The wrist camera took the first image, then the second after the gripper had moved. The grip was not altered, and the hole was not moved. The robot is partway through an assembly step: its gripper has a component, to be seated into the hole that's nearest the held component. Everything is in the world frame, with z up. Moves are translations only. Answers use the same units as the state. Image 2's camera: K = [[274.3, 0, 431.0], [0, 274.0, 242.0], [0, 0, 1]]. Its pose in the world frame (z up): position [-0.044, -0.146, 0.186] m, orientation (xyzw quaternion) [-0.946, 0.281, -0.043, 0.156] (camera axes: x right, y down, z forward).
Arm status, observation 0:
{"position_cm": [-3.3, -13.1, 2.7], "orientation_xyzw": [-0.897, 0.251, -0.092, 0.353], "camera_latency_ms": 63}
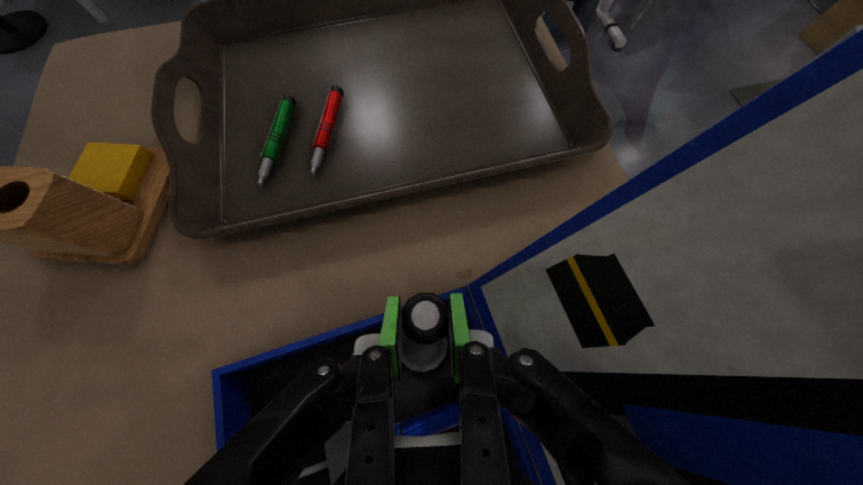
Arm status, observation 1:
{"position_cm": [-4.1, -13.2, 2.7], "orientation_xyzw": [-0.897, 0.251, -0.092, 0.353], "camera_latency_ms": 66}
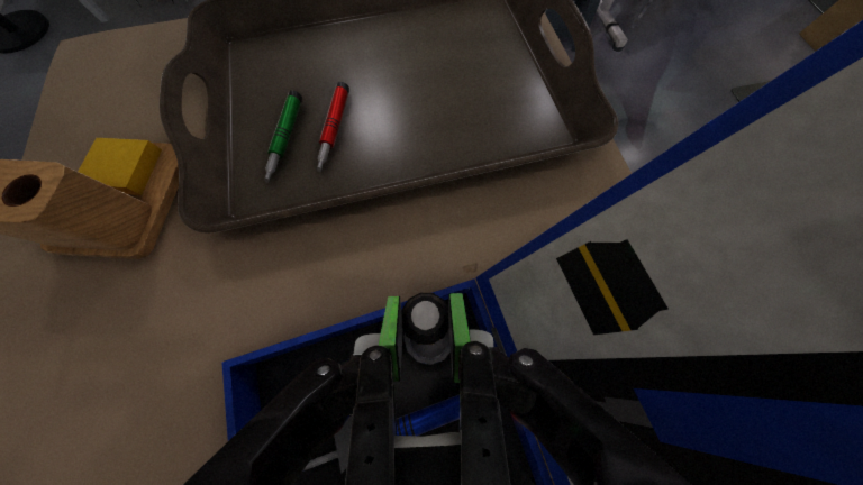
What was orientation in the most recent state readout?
[-0.897, 0.251, -0.092, 0.353]
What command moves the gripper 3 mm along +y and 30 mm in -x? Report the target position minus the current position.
[-3.0, 0.3, 0.0]
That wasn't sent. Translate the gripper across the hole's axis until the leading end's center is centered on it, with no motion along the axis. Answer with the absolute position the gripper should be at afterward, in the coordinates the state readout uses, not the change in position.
[-4.5, -14.1, 2.7]
